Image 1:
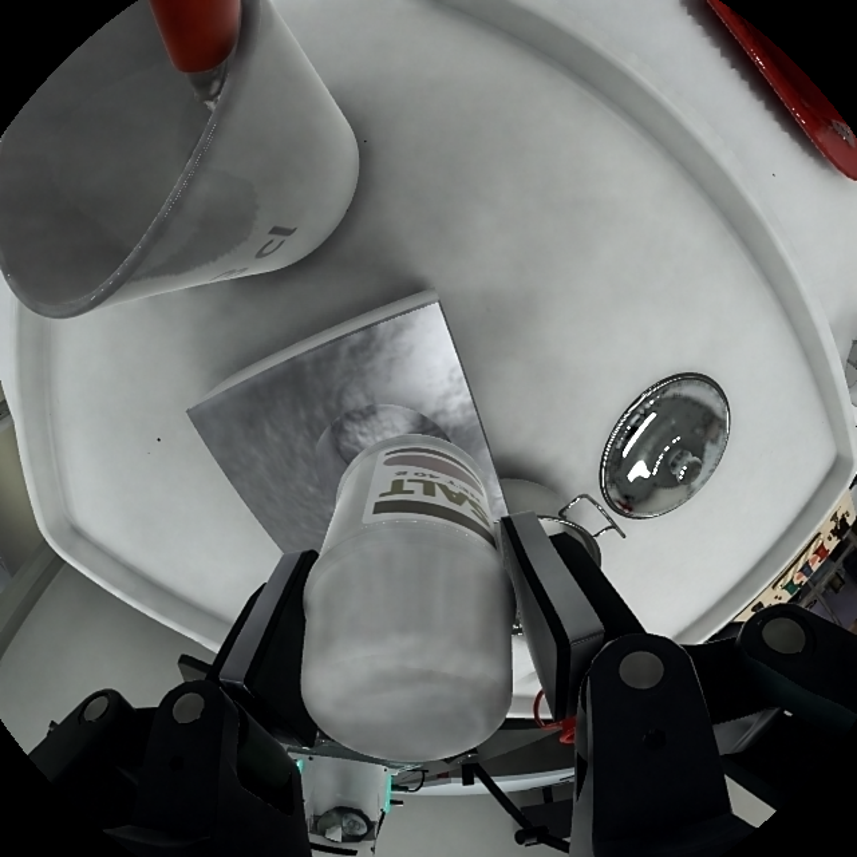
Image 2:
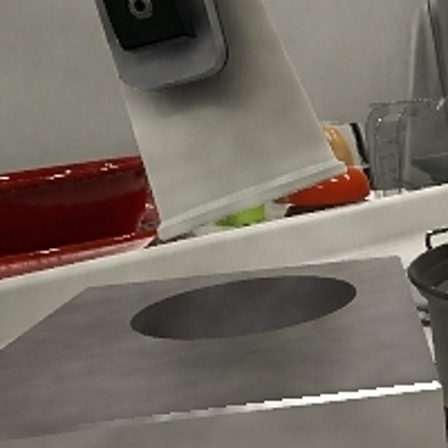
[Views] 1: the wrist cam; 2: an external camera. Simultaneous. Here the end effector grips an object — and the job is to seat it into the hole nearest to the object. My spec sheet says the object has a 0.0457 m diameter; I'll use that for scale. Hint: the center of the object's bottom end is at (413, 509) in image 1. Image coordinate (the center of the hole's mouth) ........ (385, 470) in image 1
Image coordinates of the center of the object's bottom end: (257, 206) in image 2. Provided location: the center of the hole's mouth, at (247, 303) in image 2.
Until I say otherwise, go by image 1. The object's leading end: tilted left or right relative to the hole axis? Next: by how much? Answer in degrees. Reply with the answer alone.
2° right
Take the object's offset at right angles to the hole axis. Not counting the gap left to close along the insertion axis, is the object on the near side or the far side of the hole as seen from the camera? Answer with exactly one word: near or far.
near
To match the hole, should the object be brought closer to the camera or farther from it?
Farther
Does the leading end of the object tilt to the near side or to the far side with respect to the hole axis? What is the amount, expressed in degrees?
16° to the far side
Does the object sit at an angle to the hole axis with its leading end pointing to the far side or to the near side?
Far side
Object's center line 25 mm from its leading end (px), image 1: (410, 553)
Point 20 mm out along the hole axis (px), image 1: (379, 508)
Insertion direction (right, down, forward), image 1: [-0.02, -0.46, 0.89]
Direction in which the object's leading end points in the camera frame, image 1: [-0.01, -0.20, 0.98]
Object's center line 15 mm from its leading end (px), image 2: (234, 146)
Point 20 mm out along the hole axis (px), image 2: (237, 216)
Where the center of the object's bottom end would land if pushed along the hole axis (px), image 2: (266, 291)
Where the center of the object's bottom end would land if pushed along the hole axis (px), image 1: (414, 470)
